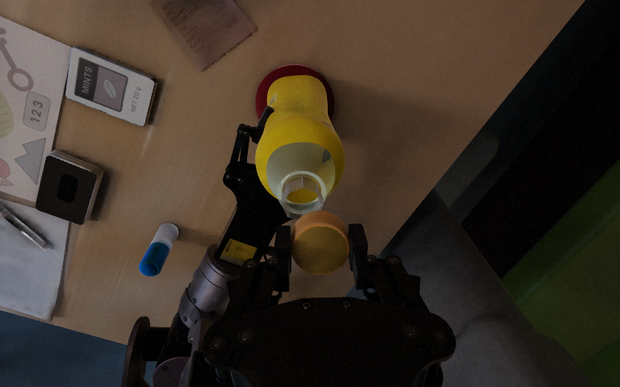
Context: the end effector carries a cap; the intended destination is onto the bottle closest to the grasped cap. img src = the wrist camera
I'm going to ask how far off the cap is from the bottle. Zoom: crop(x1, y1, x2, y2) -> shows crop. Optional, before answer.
crop(280, 160, 390, 270)
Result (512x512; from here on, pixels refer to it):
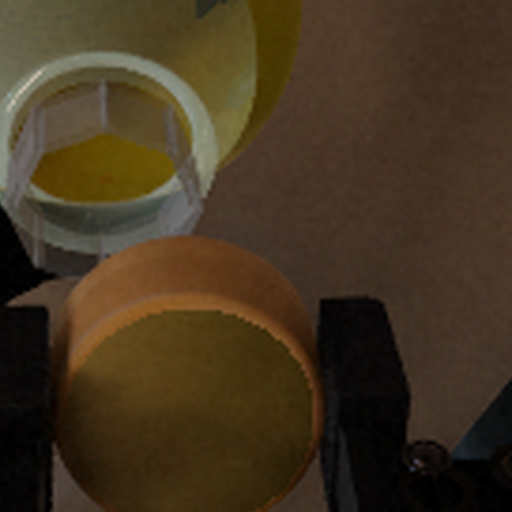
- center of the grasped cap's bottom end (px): (182, 355)
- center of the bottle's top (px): (105, 209)
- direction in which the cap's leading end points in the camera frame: [-0.02, -0.34, 0.94]
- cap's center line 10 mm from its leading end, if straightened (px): (188, 408)
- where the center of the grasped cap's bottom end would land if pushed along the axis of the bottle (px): (168, 236)
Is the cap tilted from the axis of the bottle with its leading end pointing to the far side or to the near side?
far side
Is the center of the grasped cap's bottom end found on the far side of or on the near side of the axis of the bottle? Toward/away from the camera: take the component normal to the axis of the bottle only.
far side
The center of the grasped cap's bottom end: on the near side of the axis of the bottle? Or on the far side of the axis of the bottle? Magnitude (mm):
5.2 mm to the far side
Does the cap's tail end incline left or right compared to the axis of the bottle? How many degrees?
1° left
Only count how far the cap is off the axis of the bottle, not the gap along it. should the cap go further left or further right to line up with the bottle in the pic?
further left
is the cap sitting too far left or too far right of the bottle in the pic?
too far right
